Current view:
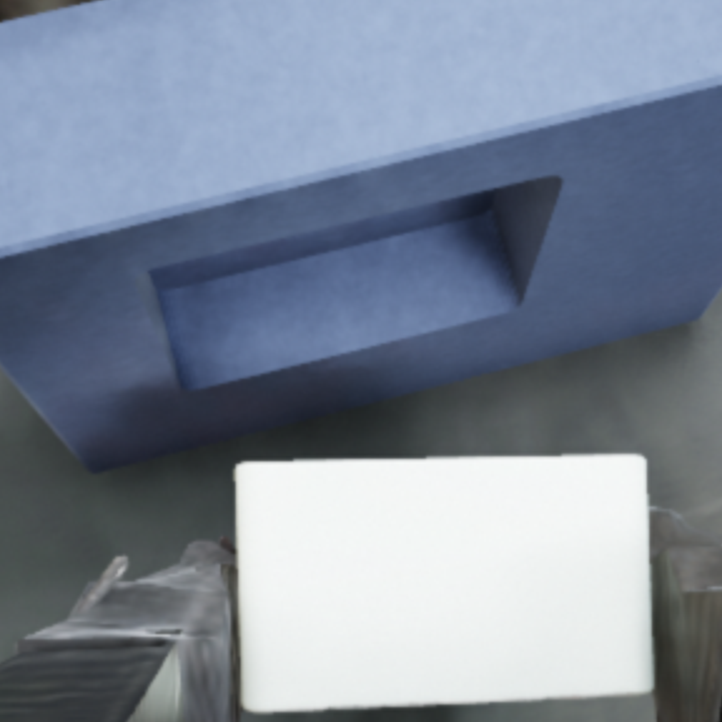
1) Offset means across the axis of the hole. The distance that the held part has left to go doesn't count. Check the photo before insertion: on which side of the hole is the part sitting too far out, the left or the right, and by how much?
The right, 2.0 mm
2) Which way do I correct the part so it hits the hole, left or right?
left
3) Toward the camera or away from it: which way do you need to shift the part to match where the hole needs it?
Away
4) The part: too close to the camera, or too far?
Too close
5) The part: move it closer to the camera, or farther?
Farther
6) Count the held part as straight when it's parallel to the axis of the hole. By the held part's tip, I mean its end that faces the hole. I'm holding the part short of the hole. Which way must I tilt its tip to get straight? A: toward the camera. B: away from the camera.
B
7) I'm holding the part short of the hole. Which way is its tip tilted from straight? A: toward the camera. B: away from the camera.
A
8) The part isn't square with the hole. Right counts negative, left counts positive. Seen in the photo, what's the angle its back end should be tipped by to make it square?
-14°
